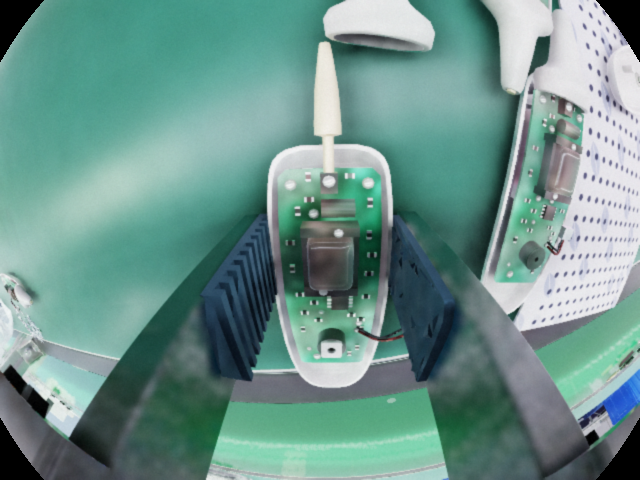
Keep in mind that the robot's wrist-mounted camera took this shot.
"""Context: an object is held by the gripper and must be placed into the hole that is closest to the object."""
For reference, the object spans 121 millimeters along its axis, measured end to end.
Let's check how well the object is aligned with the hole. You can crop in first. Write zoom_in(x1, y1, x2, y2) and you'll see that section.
zoom_in(190, 0, 480, 290)
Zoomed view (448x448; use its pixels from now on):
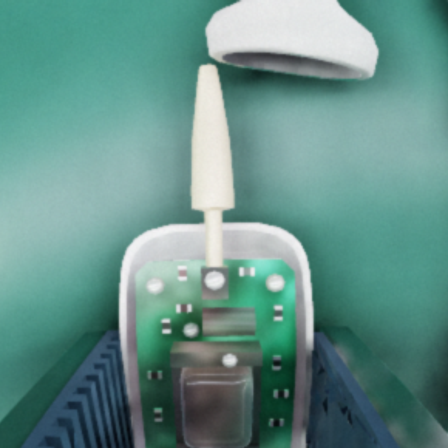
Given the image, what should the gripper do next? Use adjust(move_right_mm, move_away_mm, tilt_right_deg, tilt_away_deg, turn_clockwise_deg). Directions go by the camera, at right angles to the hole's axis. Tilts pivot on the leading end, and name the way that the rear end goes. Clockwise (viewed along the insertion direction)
adjust(13.3, -2.5, -5, 5, 0)
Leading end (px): (207, 67)
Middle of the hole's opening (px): (292, 64)
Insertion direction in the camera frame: [0.05, -0.89, -0.46]
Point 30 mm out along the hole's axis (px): (279, 243)
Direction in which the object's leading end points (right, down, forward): [-0.03, -0.93, -0.36]
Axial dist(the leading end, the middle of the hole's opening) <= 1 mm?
Yes
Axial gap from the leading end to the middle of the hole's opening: 0.9 mm
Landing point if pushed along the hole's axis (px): (208, 62)
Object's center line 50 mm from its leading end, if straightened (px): (193, 347)
